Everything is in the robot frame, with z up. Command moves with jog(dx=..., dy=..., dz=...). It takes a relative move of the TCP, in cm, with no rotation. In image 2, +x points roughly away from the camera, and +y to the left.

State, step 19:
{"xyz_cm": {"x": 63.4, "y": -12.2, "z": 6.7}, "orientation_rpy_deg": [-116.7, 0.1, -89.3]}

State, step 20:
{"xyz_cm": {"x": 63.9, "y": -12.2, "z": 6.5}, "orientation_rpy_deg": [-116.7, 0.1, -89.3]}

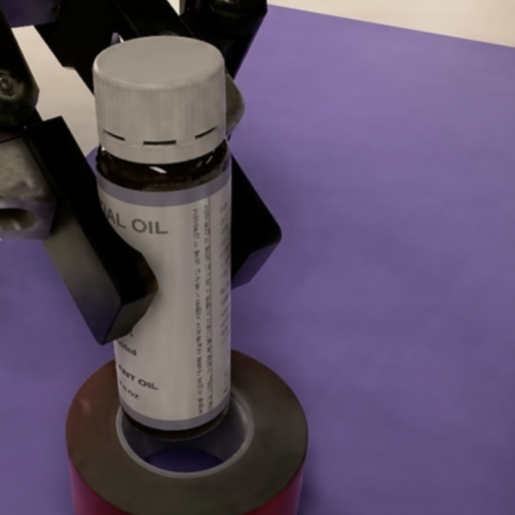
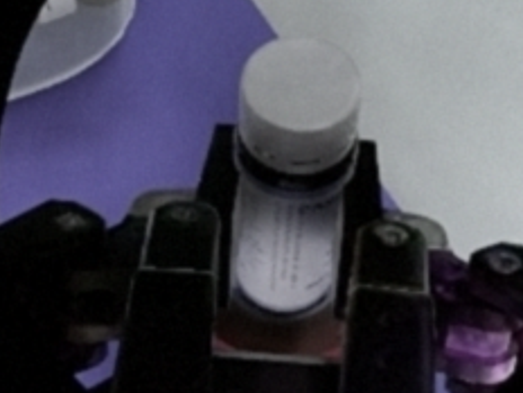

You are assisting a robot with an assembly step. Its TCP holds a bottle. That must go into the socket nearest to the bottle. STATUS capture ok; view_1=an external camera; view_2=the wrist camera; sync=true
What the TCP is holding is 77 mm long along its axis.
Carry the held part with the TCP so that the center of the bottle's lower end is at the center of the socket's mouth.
jog(dx=0.3, dy=0.0, dz=-0.3)
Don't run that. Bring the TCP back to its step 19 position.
jog(dx=-0.5, dy=0.0, dz=0.2)
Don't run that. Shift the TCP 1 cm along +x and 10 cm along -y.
jog(dx=1.0, dy=-10.0, dz=0.0)
